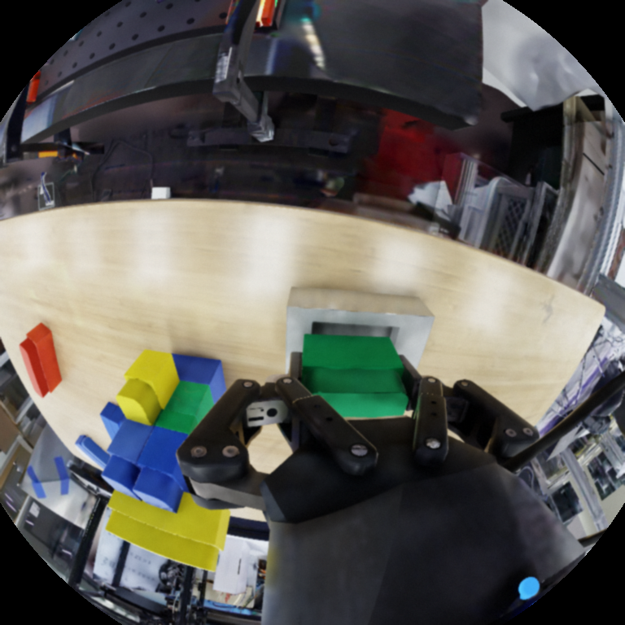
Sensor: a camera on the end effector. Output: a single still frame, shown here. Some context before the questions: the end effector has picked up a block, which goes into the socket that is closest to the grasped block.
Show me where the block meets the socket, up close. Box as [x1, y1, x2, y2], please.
[240, 290, 410, 460]
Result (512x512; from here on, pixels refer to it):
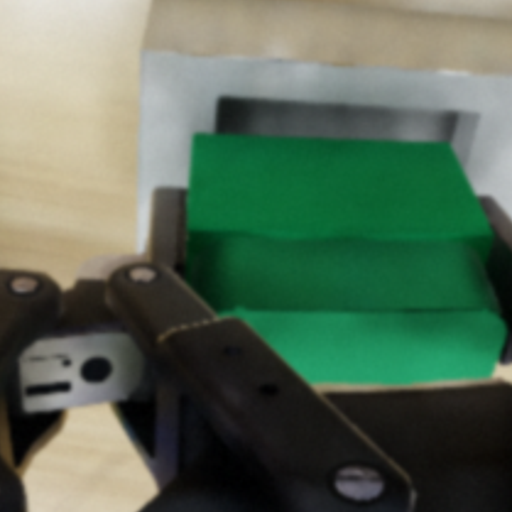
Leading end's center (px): (317, 192)
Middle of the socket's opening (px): (343, 162)
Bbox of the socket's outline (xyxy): [207, 95, 481, 219]
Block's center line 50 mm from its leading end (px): (343, 335)
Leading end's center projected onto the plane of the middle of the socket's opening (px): (315, 176)
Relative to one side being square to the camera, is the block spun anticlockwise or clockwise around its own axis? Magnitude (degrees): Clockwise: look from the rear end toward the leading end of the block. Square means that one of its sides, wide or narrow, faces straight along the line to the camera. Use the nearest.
Clockwise, 15 degrees
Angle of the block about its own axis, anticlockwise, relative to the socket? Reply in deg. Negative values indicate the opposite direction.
1
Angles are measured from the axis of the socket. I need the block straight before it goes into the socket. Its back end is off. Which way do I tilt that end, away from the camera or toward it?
Away from the camera.
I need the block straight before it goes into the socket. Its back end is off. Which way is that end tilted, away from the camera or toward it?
Toward the camera.
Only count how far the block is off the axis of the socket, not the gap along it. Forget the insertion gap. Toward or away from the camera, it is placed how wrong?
Too far away from the camera
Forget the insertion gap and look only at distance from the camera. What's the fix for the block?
Move it toward the camera.
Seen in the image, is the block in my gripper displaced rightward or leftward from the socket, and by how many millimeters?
Leftward, 7.6 mm
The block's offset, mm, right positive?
-7.6 mm
